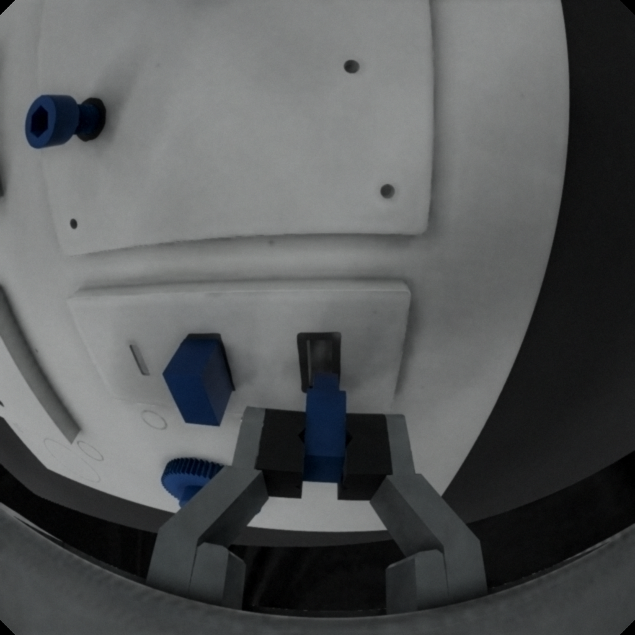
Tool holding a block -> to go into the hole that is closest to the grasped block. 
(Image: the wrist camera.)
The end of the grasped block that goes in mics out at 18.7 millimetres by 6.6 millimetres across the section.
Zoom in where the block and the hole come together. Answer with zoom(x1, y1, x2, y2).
zoom(220, 280, 420, 480)
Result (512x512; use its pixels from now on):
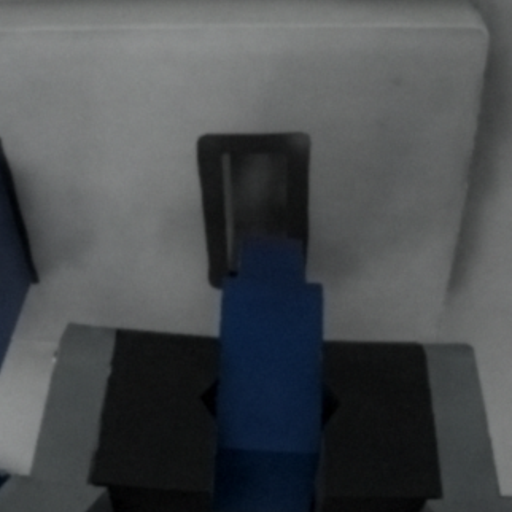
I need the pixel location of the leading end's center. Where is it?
(264,305)
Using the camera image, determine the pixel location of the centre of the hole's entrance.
(255,219)
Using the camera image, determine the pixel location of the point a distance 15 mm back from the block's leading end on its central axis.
(263,396)
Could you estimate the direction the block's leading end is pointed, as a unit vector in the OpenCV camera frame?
[0.02, -0.38, 0.92]
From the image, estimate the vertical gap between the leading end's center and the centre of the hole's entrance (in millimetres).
8.9
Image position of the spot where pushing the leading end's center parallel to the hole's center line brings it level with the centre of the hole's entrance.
(266,252)
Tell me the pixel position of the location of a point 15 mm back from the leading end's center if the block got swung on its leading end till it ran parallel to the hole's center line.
(261,411)
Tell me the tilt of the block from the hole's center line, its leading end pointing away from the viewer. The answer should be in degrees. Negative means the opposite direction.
9
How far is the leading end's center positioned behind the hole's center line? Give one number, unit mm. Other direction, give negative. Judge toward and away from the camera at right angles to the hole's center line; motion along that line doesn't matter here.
5.3
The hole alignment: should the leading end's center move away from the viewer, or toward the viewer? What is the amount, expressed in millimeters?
5.3 mm toward
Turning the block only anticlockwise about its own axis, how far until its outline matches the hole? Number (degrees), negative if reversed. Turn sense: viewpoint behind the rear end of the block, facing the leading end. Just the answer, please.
5
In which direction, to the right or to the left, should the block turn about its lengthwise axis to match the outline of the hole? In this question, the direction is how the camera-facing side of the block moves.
left
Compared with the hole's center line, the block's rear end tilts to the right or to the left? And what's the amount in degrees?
1° right
